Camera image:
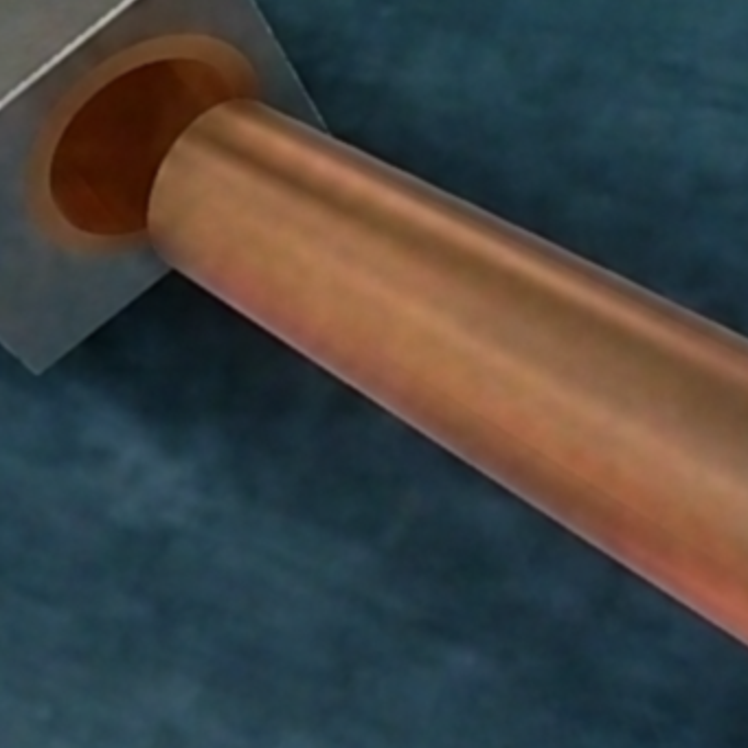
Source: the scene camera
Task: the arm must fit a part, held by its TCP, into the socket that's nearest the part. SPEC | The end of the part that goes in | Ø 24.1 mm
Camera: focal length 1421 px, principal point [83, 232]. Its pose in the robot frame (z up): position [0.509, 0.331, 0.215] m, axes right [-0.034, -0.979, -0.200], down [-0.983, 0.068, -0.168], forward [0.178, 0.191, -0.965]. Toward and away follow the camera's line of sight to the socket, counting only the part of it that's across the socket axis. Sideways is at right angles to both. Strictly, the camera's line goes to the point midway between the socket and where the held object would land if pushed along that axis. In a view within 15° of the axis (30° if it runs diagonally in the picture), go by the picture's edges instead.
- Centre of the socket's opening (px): [146, 150]
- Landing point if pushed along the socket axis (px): [193, 160]

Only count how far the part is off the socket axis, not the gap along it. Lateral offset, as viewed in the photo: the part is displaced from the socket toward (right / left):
Right

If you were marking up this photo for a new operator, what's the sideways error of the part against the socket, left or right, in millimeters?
Right, 3.7 mm
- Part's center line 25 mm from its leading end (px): [365, 269]
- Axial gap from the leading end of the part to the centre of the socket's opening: 5.0 mm
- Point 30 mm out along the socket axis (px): [273, 304]
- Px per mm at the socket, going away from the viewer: 5.4
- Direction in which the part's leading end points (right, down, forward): [-0.64, -0.42, 0.64]

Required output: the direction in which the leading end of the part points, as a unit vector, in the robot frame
[0.55, 0.72, -0.41]

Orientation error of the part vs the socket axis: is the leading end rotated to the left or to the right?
Left

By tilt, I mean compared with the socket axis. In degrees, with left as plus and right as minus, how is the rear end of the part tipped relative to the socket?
-15.7°
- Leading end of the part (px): [212, 182]

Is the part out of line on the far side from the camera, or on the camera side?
On the far side from the camera, 7.2 mm.

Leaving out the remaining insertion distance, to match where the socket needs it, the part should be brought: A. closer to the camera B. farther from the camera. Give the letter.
A
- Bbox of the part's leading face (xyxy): [144, 96, 276, 265]

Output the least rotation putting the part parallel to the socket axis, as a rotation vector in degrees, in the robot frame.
[-6, -3, -14]
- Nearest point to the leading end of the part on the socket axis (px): [165, 173]

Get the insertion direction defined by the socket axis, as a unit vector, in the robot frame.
[0.73, 0.52, -0.45]
